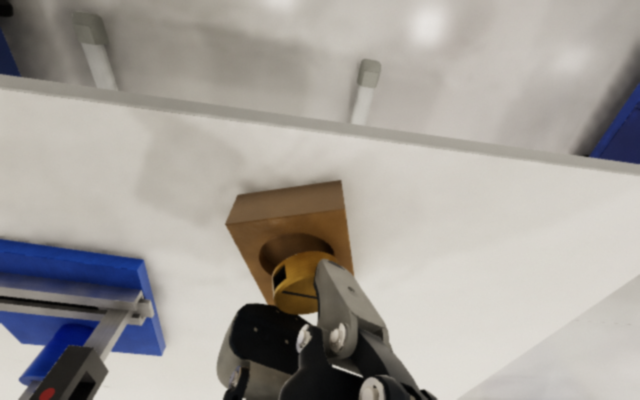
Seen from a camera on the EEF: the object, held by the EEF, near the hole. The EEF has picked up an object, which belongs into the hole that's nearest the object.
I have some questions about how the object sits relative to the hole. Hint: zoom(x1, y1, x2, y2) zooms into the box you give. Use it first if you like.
zoom(220, 200, 370, 350)
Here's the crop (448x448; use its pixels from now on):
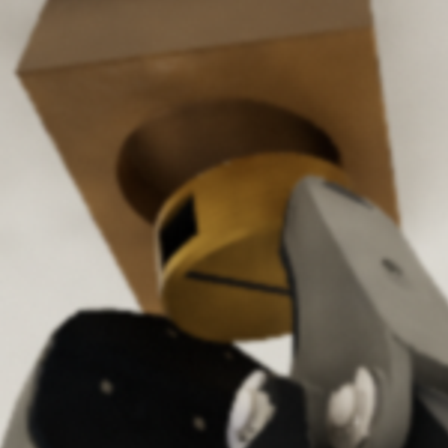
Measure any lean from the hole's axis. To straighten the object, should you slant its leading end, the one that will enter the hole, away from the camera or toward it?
away
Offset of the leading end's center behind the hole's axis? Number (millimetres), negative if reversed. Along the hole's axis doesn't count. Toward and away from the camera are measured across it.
+3
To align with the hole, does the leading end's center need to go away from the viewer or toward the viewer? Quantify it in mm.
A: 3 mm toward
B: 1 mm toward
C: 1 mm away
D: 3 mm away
A
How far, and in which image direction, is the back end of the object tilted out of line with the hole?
12° to the right
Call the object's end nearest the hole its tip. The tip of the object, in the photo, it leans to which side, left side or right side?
left
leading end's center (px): (257, 215)
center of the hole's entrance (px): (231, 179)
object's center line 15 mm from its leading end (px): (271, 284)
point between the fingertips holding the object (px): (273, 242)
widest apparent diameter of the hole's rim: 228 px
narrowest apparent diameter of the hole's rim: 149 px
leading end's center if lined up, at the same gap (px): (228, 205)
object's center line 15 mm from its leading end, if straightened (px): (254, 283)
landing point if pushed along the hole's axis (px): (258, 189)
